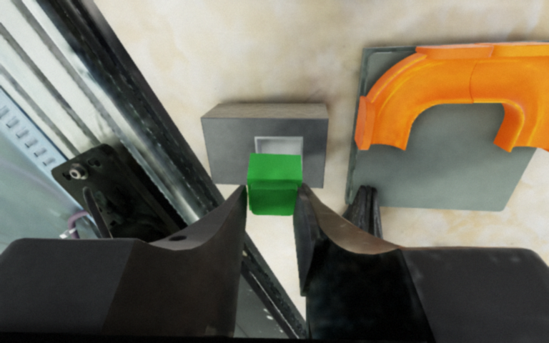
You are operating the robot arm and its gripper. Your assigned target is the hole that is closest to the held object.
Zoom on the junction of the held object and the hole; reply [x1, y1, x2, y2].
[230, 100, 340, 210]
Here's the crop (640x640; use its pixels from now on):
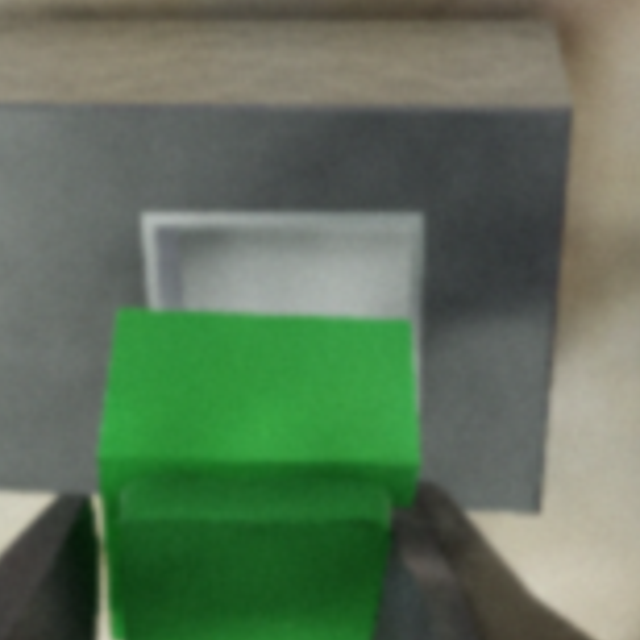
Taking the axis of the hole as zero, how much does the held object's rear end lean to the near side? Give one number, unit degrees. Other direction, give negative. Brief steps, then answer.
If it were straight, the held object would be seen about 31° from end-on
It's seen about 48° from end-on
Its rear end leans 48 - 31 = 17° to the far side, so its leading end points to the near side
Answer: -17
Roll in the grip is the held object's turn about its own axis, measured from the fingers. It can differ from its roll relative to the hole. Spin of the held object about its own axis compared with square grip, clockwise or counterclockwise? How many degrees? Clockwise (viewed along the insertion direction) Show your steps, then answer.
Across its leading end, its midline runs from (121, 409) to (393, 418)
Square in the fingers, that would run from (122, 413) to (394, 413)
So it's rolled about 3° clockwise
Answer: clockwise, 3°
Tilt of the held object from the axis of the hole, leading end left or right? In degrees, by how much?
left, 10°
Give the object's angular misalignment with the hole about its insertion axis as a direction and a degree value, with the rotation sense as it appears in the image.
clockwise 6 deg
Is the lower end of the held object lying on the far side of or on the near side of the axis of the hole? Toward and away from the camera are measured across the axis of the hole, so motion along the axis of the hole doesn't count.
near side
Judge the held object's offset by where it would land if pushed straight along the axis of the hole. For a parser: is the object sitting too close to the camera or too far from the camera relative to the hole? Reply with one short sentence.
It is too close to the camera.
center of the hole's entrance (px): (284, 347)
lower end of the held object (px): (257, 413)
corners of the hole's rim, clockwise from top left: (153, 221), (410, 226), (405, 465), (171, 456)
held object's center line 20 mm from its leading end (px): (256, 565)
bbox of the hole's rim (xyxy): [153, 221, 410, 465]
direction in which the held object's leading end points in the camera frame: [0.01, -0.75, 0.66]
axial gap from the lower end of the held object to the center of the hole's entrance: 23.6 mm
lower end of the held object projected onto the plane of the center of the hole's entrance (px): (282, 319)
